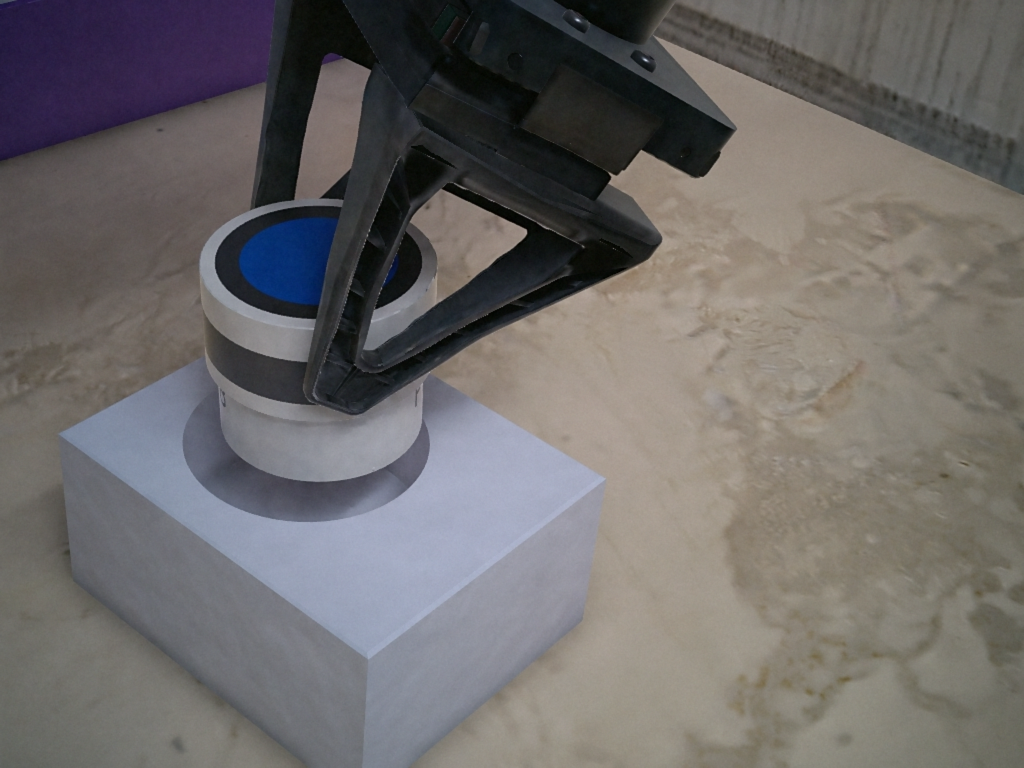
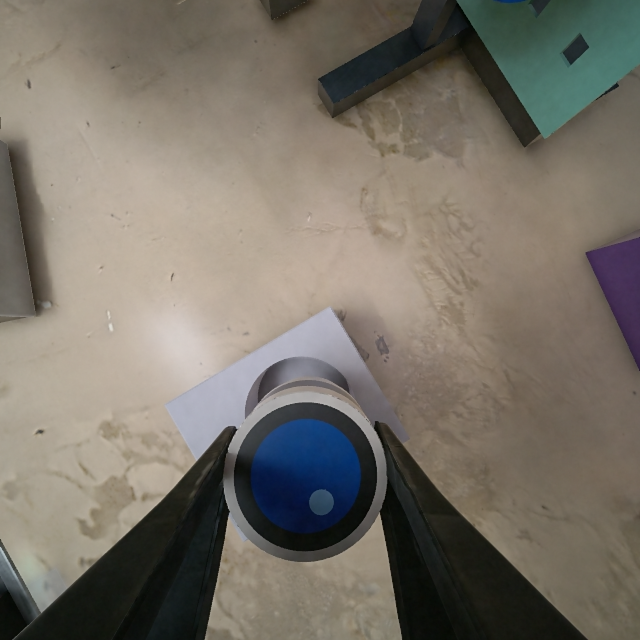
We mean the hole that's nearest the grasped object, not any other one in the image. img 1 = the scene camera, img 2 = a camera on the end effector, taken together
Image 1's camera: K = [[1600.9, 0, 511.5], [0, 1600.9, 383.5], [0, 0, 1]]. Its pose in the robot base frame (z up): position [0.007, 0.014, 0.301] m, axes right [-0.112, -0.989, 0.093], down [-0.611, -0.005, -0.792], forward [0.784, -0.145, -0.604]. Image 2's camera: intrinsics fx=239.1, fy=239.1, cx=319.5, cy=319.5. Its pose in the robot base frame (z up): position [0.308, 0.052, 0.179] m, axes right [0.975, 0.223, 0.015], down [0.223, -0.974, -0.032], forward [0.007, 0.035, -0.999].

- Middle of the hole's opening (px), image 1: (307, 439)
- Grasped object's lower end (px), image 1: (322, 417)
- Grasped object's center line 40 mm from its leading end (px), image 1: (319, 282)
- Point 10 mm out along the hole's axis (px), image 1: (308, 406)
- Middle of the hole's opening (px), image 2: (301, 412)
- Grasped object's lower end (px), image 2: (309, 423)
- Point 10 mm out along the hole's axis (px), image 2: (299, 420)
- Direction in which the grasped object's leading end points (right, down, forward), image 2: [-0.02, 0.07, 1.00]
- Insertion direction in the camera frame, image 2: [-0.01, 0.03, 1.00]
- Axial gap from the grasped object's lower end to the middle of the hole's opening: 2.5 mm
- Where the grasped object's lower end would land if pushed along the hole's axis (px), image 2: (309, 421)
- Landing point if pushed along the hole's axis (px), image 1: (321, 425)
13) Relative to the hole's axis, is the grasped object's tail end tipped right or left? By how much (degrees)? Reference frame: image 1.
Left, 2.0°
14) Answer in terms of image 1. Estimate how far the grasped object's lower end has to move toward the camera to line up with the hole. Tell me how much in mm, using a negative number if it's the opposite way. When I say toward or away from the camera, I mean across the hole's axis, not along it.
5.4
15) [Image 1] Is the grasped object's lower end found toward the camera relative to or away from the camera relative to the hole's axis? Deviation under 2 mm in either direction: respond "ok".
Away
